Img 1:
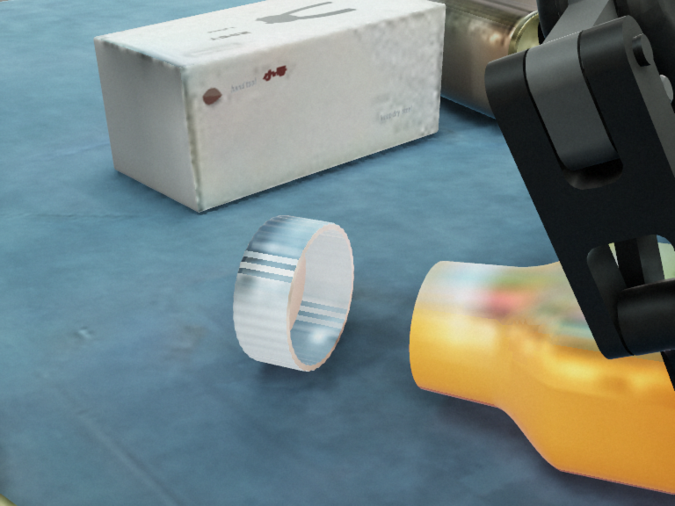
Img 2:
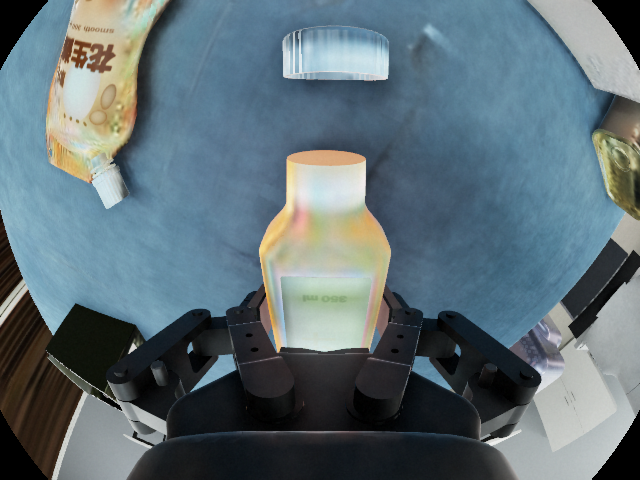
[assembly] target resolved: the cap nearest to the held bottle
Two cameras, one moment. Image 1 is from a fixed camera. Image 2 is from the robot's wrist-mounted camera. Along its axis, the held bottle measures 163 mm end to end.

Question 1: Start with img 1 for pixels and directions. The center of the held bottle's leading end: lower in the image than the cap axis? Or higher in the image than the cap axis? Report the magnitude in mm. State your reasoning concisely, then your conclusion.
Leading end at (435, 325), cap at (322, 297)
Gap along the axis ≈ 34.0 mm
Pushed straight in, it lands at (315, 302)
Its miss has a component of 5.8 px toward the bottom of the picture
Scale that way ≈ 3.75 px/mm
Offset = 5.8 / 3.75 = 1.5 mm
Final answer: 1.5 mm lower
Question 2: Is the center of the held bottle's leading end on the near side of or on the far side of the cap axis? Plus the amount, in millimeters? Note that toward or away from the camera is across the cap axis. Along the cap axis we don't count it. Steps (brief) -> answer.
Img 1: leading end at (435, 325), cap at (322, 297)
Img 2: leading end at (326, 156), cap at (335, 76)
Let g be the gap along the axis, d the offset away from img 1's camera, and s the offset downward in img 1
s ≈ 1.5 mm
In img 1 it looks 29.5 mm out along the axis: 0.91 g + 0.42 d = 29.5
In img 2 it looks -3.6 mm across the axis (right is positive): 0.84 d - 0.54 s = -3.6
Solving: g = 34.0 mm, d = -3.3 mm
Final answer: 3.3 mm to the near side
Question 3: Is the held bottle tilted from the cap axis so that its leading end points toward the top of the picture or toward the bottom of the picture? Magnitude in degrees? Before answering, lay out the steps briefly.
Leading end at (435, 325)
50 mm back along its center line: (632, 357)
If it were straight, that would be at (632, 363)
The difference has a component of 6.7 px toward the top of the picture
At about 4.25 px/mm, that's 6.7 / 4.25 = 1.6 mm
Its tail end leans asin(1.6 / 50) = 2° that way, so its leading end points toward the bottom of the picture
Final answer: 2° down
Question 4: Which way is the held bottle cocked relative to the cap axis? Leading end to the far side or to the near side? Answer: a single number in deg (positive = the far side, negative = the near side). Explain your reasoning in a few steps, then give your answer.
Leading end at (435, 325)
50 mm back along its center line: (632, 357)
If it were straight, that would be at (632, 363)
The difference has a component of 1.0 px to the near side
At about 0.73 px/mm, that's 1.0 / 0.73 = 1.4 mm
Its tail end leans asin(1.4 / 50) = 2° that way, so its leading end points to the far side
Final answer: +2
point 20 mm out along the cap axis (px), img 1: (390, 310)
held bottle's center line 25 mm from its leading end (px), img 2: (325, 210)
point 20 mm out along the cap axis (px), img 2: (335, 124)
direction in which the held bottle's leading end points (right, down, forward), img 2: [0.00, -0.86, -0.51]
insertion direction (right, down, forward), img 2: [0.00, -0.84, -0.54]
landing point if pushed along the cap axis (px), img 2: (326, 76)
